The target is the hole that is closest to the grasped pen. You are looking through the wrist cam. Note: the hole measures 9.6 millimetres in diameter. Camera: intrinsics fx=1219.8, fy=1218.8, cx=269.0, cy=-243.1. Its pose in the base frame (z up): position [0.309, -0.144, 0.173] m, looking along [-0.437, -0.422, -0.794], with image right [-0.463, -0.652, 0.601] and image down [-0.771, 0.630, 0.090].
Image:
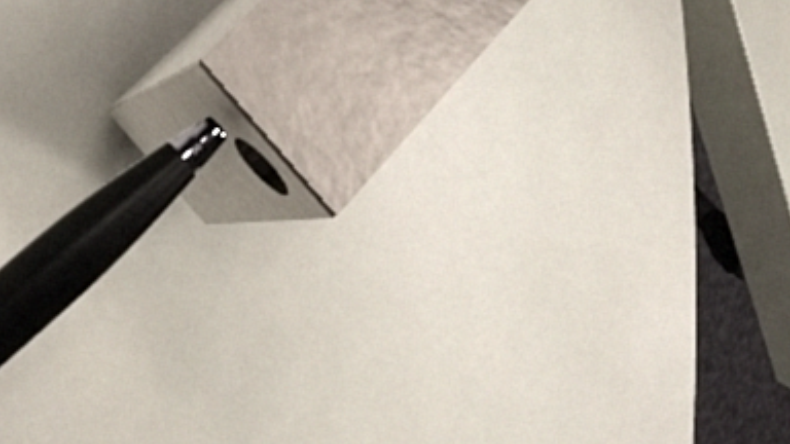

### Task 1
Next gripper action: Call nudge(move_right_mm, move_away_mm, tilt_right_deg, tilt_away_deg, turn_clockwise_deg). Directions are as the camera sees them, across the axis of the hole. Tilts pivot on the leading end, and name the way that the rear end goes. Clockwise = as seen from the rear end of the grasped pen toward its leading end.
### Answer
nudge(7.3, 4.1, 4, -5, 0)
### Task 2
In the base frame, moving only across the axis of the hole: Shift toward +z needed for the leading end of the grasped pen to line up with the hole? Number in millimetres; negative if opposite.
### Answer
2
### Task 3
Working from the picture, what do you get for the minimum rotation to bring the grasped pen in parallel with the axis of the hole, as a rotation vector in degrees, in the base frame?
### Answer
[6, 0, 0]
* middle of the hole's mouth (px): (261, 166)
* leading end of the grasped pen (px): (218, 126)
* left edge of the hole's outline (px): (234, 138)
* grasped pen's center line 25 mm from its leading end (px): (57, 267)
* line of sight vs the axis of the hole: 76 deg
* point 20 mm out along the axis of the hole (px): (146, 286)
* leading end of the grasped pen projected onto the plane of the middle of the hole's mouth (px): (226, 118)
